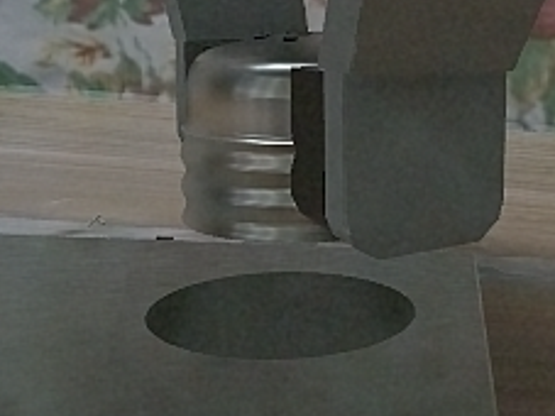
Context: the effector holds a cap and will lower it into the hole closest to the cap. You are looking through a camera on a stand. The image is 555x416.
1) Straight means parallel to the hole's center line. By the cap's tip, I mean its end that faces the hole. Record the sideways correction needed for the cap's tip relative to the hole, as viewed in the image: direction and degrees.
Left, 3.6°
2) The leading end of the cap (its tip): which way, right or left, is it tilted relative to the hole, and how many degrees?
Right, 3.6°
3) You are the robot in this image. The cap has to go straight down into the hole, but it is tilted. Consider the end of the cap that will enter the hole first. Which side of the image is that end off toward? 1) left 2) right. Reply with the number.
2
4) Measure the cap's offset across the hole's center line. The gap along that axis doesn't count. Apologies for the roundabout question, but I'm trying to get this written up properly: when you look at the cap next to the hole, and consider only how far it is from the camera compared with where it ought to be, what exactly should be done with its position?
Move it farther from the camera
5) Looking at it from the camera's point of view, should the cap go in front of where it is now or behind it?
behind
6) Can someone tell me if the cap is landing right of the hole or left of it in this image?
It's landing right of it.
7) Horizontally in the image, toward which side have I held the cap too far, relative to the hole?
The right.
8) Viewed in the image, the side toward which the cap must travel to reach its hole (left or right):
Left
